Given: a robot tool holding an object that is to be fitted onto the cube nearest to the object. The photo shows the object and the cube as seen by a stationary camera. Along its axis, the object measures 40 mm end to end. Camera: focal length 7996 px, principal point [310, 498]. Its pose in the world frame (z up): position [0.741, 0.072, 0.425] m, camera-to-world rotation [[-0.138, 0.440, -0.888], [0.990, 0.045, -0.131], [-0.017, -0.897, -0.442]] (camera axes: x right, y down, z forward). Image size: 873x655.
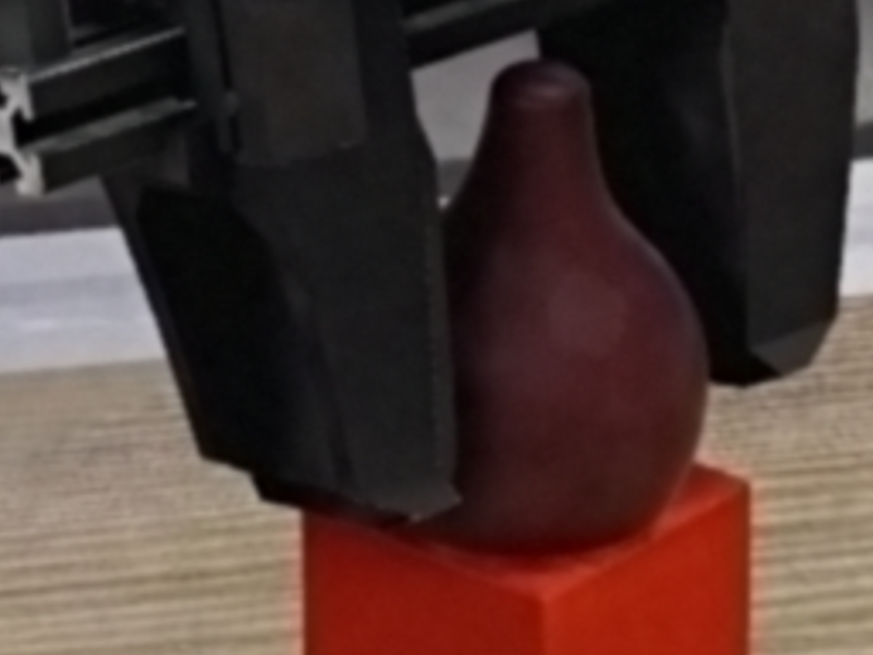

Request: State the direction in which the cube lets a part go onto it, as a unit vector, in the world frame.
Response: [0.00, 0.00, -1.00]
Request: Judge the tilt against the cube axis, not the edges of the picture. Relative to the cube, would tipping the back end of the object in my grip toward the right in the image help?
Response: No
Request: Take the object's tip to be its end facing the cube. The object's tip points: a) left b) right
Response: a
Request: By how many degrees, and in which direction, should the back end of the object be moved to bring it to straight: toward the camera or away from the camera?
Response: 4°, away from the camera
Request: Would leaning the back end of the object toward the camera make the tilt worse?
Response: Yes
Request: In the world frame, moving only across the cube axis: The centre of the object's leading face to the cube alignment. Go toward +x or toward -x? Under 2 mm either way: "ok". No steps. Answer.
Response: ok
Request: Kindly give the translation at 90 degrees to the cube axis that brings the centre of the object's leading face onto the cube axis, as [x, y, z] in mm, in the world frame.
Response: [-0.3, 0.5, 0.0]
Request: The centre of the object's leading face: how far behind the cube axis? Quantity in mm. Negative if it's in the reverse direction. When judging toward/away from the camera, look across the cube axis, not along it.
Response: -0.3
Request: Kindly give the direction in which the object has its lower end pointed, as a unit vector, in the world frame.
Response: [-0.06, -0.07, -1.00]
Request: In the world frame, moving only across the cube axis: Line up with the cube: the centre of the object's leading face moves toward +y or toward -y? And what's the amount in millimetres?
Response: 0.5 mm +y
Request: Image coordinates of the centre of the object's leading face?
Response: [516, 476]
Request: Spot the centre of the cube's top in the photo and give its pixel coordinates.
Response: [522, 491]
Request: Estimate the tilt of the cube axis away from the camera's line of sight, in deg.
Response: 64
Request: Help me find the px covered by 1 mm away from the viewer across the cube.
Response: 5.1
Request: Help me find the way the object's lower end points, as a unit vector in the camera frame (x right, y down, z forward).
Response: [-0.04, 0.86, 0.50]
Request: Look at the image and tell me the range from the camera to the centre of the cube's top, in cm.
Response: 69.8 cm
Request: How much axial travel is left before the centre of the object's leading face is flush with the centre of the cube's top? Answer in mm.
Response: 1.6 mm
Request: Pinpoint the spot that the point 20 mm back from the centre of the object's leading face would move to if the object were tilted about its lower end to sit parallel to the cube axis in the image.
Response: [514, 267]
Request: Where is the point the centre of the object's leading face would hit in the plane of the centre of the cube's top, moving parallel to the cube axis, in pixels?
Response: [516, 492]
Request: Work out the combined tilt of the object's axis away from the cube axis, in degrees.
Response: 5
